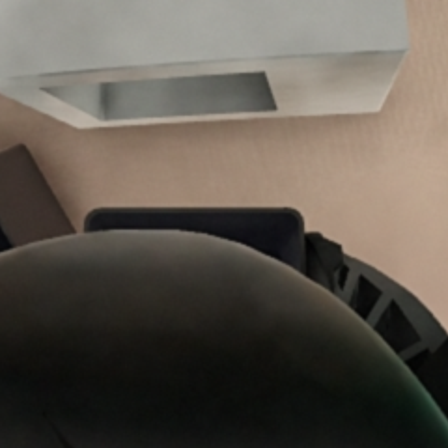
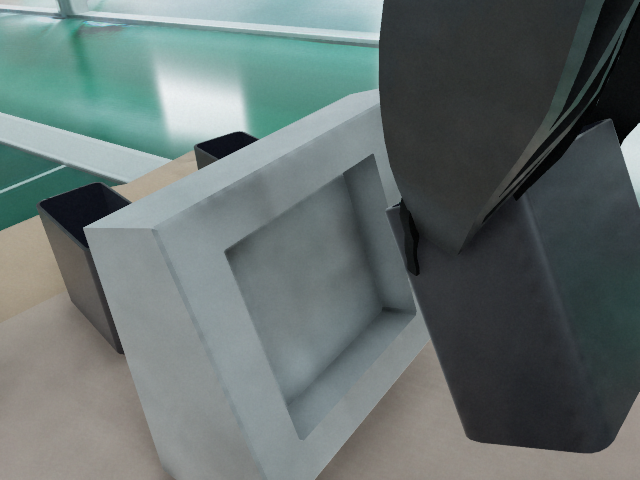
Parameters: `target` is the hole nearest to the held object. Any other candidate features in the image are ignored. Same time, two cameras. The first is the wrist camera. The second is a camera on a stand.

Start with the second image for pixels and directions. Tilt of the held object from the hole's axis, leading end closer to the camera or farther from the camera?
farther
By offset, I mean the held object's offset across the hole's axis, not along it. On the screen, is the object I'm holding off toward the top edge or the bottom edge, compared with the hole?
top
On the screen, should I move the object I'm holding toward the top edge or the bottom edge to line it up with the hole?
bottom
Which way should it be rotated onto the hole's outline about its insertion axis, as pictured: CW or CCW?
CCW
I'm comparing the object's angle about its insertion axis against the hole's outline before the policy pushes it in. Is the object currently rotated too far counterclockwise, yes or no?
No.
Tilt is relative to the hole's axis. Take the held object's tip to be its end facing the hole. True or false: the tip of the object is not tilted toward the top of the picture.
True
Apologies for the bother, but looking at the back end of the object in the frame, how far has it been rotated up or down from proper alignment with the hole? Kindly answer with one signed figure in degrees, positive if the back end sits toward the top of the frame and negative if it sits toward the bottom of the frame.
+10.5°
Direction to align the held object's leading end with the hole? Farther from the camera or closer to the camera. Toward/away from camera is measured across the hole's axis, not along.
closer
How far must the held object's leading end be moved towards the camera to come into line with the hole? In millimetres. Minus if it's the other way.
5
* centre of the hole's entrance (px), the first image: (169, 99)
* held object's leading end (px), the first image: (196, 229)
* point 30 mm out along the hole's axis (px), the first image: (172, 202)
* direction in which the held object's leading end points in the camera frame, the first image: [0.00, -0.95, 0.32]
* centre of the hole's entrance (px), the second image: (339, 288)
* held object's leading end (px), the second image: (482, 279)
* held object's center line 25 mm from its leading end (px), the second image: (593, 264)
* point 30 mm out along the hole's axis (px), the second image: (438, 298)
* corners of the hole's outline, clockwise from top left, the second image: (223, 250), (373, 152), (417, 313), (300, 443)
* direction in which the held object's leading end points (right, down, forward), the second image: [-0.67, 0.18, 0.73]
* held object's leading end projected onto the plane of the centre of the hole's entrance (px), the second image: (353, 270)
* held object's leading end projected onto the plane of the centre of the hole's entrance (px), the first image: (192, 97)
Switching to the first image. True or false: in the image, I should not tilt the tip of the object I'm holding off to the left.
False
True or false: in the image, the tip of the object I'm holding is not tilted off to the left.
True
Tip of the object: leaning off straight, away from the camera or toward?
Away
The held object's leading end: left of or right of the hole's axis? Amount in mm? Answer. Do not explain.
right, 7 mm
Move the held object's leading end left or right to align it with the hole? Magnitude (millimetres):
left, 7 mm
